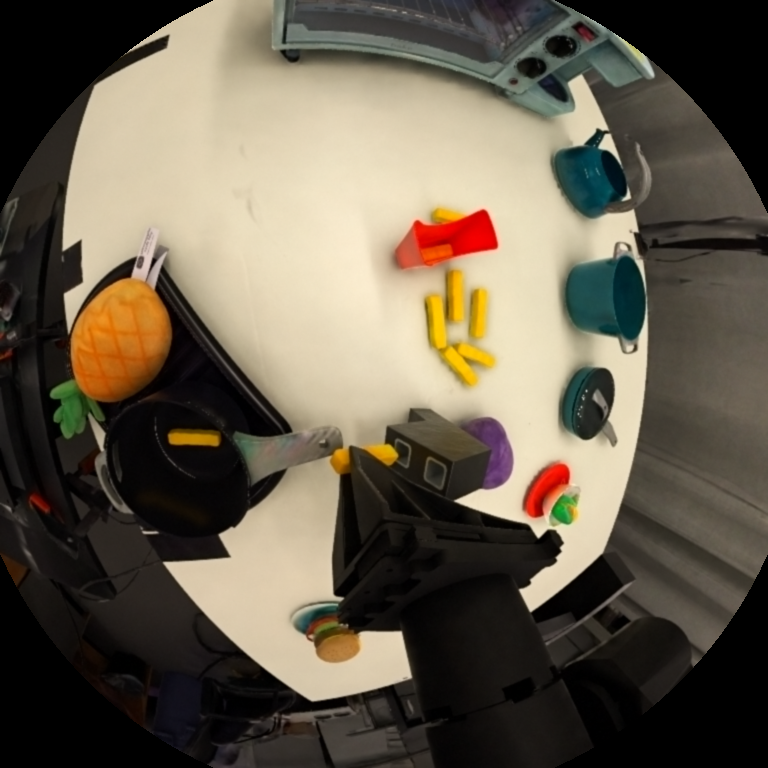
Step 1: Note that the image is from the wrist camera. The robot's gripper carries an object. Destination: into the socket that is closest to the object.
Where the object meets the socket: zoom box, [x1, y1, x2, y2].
[350, 400, 450, 500]
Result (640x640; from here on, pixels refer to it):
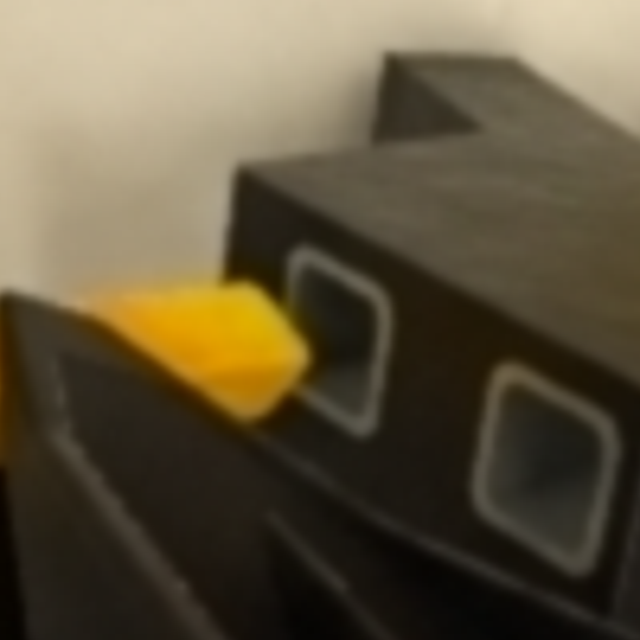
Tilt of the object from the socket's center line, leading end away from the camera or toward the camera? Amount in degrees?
away, 13°
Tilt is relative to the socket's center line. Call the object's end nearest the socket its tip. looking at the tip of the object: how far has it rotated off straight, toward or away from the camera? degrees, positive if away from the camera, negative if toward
+13°
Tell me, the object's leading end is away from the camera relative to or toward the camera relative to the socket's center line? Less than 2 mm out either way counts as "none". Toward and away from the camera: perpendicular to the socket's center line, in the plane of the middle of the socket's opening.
none
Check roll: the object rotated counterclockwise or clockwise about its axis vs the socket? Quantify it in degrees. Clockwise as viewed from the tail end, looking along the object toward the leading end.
clockwise, 25°
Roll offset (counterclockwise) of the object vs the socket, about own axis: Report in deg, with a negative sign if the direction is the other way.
-25
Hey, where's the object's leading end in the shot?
(269,349)
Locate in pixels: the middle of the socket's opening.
(331,340)
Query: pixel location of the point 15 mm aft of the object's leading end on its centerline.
(180,363)
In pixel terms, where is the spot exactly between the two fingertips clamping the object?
(27,357)
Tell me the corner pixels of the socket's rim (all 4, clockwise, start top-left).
(300,256), (383,304), (364,425), (284,372)
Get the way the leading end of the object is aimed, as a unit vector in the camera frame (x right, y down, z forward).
[0.67, 0.08, 0.74]
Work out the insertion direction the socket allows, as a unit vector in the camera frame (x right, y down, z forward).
[0.81, -0.02, 0.59]
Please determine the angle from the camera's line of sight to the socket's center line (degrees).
52°
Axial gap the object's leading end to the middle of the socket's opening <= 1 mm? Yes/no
no
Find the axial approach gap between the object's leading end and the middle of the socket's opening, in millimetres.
9 mm
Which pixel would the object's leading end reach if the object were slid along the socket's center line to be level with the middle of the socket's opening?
(333,336)
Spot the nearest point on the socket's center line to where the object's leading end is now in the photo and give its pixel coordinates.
(268,353)
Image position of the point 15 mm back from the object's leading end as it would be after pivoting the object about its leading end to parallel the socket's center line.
(161,370)
